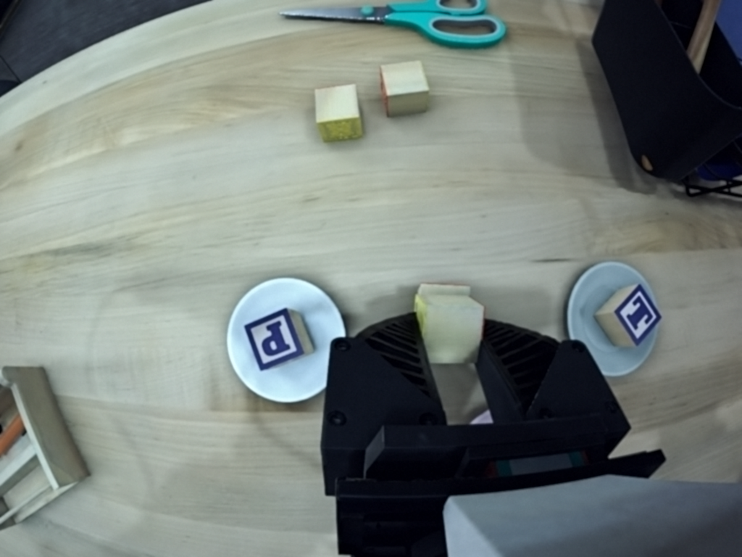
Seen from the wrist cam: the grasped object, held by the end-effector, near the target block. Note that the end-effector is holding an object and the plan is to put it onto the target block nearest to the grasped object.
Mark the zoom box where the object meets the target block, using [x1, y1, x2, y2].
[350, 250, 500, 400]
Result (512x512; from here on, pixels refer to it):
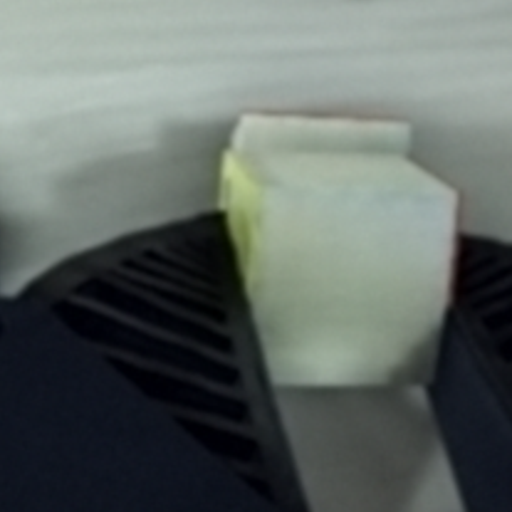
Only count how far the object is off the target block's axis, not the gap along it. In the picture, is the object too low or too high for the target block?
It's too low in the picture.
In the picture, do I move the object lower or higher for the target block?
Move it higher in the picture.
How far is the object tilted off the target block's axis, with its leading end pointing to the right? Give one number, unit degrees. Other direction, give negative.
-5.4
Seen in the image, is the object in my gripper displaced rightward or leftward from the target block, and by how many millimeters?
Leftward, 3.2 mm
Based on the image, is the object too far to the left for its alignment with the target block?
Yes
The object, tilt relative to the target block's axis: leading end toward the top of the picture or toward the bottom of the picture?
Up
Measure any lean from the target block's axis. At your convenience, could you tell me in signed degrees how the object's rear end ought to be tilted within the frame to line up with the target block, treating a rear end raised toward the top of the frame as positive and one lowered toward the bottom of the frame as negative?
+17.3°
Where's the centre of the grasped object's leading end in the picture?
(310, 240)
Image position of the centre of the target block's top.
(323, 202)
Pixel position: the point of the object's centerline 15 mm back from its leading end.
(330, 264)
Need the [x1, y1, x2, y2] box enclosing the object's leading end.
[212, 149, 406, 325]
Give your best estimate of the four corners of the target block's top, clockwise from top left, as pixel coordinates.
(241, 108), (411, 117), (405, 296), (232, 289)
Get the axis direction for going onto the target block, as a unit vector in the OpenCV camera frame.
[0.06, 0.16, 0.98]
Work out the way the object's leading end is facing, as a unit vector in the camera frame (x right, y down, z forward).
[-0.03, -0.14, 0.99]
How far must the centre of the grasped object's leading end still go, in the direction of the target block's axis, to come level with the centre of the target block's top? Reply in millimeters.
Can't tell exactly from nearly end-on: about 0 to 13 mm. A look from the side would settle it.
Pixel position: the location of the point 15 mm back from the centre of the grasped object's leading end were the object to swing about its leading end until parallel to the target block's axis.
(321, 234)
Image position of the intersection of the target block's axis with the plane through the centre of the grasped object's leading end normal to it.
(328, 199)
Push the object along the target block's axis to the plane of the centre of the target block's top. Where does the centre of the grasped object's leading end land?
(305, 242)
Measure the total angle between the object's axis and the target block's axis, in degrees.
18.1
